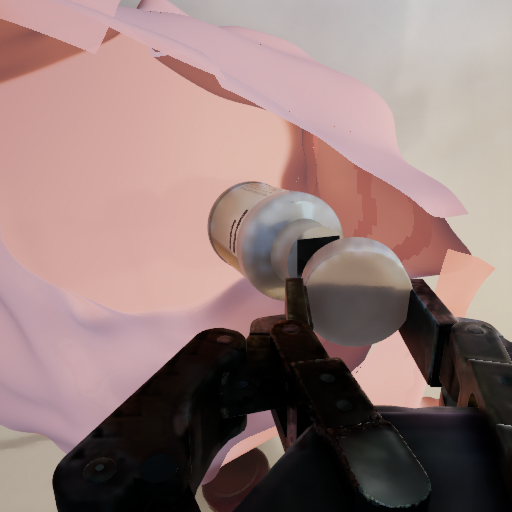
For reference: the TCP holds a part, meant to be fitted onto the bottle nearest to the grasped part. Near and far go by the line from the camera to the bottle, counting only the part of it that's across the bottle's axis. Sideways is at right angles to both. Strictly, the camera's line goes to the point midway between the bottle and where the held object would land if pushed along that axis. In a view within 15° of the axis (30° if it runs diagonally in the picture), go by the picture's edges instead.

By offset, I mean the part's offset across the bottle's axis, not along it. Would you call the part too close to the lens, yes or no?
Yes

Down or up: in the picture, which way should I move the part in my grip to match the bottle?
up

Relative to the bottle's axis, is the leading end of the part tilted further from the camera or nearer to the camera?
further

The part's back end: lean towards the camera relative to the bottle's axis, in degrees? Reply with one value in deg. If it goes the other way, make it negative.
19

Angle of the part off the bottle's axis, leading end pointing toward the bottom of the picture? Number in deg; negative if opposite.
-20

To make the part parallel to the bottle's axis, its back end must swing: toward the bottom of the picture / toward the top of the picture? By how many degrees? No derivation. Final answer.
up, 20°
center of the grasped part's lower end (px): (352, 285)
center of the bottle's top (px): (318, 260)
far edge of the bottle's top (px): (344, 273)
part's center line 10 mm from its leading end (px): (355, 297)
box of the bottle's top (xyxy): [287, 226, 348, 293]
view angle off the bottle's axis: 33°
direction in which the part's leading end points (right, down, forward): [0.08, -0.39, 0.92]
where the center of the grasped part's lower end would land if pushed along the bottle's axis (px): (311, 263)
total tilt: 27°
